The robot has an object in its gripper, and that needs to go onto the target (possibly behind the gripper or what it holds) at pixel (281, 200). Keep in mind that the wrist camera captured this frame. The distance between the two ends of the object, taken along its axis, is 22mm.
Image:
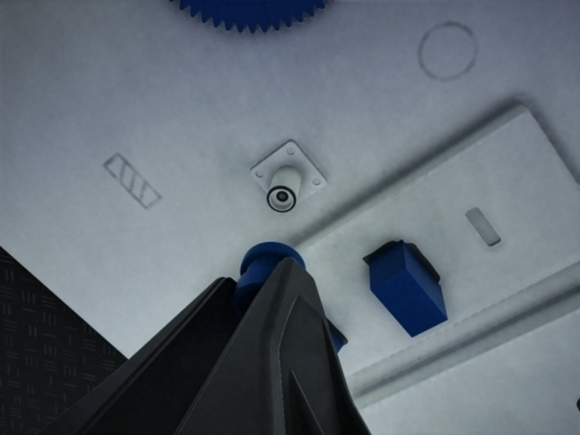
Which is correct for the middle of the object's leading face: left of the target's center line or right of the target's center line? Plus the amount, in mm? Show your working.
Leading end at [274, 268], target at [281, 200]
Gap along the axis ≈ 35.0 mm
Pushed straight on, it lands at [292, 198]
Its miss has a component of 10.2 px right
Scale that way ≈ 3.56 px/mm
Offset = 10.2 / 3.56 = 2.9 mm
Answer: 2.9 mm right

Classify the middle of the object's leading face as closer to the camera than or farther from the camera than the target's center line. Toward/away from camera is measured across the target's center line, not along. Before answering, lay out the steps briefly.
Leading end at [274, 268], target at [281, 200]
Gap along the axis ≈ 35.0 mm
Pushed straight on, it lands at [292, 198]
Its miss has a component of 4.9 px closer to the camera
Scale that way ≈ 3.15 px/mm
Offset = 4.9 / 3.15 = 1.6 mm
Answer: Closer
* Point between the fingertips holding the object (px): [262, 277]
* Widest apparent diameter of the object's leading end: 65 px
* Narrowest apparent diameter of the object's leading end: 53 px
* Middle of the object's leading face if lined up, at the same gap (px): [260, 269]
